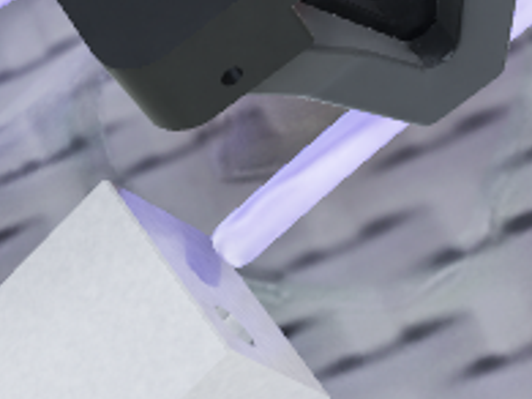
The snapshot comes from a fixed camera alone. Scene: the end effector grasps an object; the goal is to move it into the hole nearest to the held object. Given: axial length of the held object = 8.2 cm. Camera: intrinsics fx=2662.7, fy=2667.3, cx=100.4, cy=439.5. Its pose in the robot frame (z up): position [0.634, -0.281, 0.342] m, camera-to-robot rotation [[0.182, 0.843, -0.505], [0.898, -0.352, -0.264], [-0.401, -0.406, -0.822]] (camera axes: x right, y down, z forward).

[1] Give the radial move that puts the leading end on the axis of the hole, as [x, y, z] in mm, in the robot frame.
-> [8.6, 3.2, -1.8]

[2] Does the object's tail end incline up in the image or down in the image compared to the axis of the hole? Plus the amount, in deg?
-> 5° down

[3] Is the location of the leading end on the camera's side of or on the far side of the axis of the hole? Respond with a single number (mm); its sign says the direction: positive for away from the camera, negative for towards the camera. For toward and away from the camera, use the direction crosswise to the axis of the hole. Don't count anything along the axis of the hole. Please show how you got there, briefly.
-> Leading end at (220, 255), hole at (234, 325)
Gap along the axis ≈ 4.8 mm
Pushed straight in, it lands at (197, 278)
Its miss has a component of 6.0 px away from the camera
Scale that way ≈ 1.53 px/mm
Offset = 6.0 / 1.53 = 3.9 mm
Final answer: 3.9

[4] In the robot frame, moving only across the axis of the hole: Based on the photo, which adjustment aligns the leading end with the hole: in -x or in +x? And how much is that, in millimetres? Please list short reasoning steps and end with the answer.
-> Move down in the image ≈ 8.5 mm, along [0.73, 0.38, -0.58]
Move away from the camera ≈ -3.9 mm, along [-0.62, 0.00, -0.78]
x: 8.5 × 0.73 + -3.9 × -0.62 = 8.6 mm
Final answer: 8.6 mm +x

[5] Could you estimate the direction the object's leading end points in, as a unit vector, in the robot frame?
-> [0.28, -0.95, -0.13]

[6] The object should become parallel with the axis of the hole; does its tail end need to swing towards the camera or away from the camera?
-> towards

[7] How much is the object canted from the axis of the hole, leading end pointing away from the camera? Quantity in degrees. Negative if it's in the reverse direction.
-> -4

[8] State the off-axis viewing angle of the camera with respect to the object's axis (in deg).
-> 82

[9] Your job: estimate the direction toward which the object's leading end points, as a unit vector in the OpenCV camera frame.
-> [-0.75, 0.62, 0.21]

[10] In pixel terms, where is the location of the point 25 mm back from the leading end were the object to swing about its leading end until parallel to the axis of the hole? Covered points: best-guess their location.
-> (344, 132)
